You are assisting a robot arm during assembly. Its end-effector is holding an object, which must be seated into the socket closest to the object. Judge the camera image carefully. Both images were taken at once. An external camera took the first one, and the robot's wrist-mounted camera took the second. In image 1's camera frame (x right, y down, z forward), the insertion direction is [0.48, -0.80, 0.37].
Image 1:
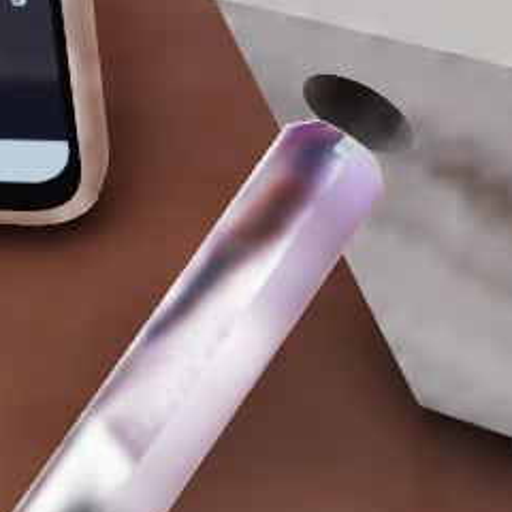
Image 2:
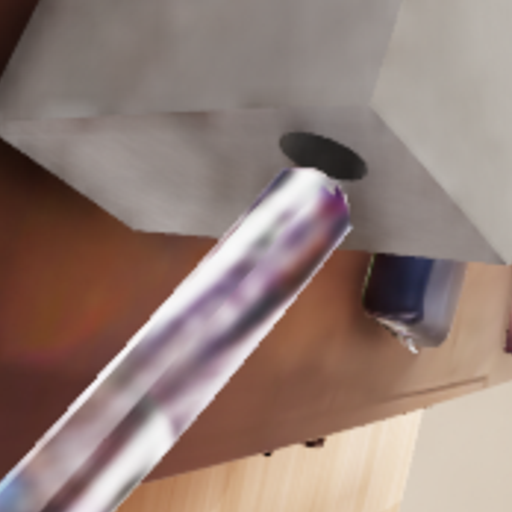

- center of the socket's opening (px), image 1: (358, 114)
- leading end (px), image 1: (347, 140)
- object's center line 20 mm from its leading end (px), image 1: (243, 291)
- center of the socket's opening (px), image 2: (322, 157)
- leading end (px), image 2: (324, 187)
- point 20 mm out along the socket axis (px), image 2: (276, 282)
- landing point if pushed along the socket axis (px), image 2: (334, 161)
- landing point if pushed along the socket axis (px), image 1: (365, 110)

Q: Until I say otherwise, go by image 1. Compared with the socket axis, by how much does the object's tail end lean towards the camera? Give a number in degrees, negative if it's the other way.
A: -18

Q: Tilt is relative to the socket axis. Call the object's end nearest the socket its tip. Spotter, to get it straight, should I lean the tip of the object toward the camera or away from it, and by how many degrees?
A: Away from the camera, 18°

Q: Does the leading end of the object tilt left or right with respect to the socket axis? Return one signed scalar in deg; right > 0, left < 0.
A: 4

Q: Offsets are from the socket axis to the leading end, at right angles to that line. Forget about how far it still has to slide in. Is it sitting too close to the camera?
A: Yes

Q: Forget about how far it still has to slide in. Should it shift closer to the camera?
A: No
